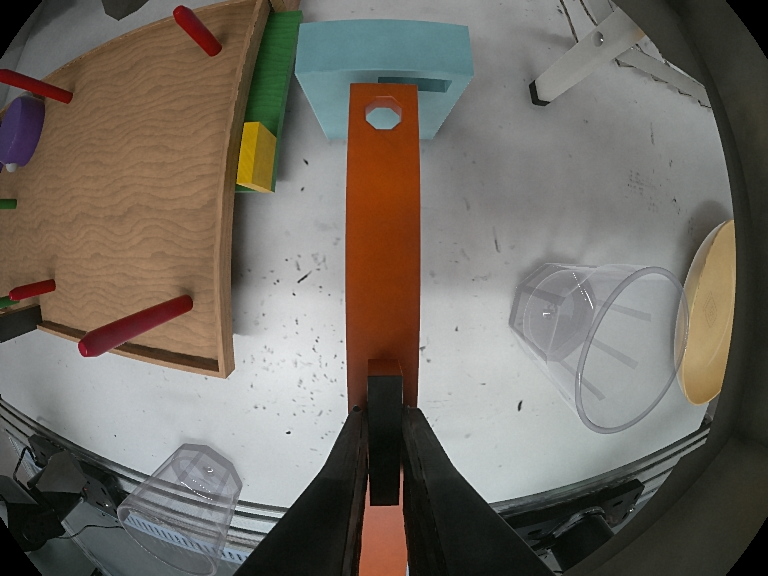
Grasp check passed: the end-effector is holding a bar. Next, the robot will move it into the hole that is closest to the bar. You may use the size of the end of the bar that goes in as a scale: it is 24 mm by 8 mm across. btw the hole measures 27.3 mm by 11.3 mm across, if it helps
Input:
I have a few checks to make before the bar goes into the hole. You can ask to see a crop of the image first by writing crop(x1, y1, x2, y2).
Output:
crop(200, 0, 520, 320)
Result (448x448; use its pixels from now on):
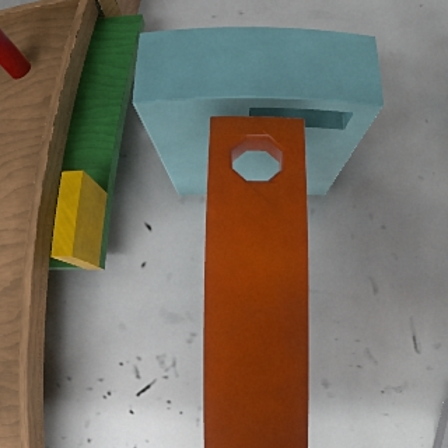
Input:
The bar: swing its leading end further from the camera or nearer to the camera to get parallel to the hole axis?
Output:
Nearer
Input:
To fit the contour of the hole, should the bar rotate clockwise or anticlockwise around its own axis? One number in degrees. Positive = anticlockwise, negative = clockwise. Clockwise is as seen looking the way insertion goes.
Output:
+1
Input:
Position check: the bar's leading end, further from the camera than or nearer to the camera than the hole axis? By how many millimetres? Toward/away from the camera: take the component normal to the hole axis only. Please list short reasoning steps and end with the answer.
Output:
Leading end at (256, 123), hole at (299, 118)
Gap along the axis ≈ 3.5 mm
Pushed straight in, it lands at (256, 112)
Its miss has a component of 5.7 px nearer to the camera
Scale that way ≈ 1.65 px/mm
Offset = 5.7 / 1.65 = 3.5 mm
=> Nearer, 3.5 mm
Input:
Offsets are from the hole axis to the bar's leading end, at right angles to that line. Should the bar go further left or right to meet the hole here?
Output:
right
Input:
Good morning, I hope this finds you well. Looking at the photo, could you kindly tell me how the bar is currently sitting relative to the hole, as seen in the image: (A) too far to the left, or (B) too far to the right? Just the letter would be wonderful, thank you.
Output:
A
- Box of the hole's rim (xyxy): [248, 107, 353, 129]
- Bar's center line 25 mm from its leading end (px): (256, 207)
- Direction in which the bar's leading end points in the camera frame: [0.00, -1.00, -0.07]
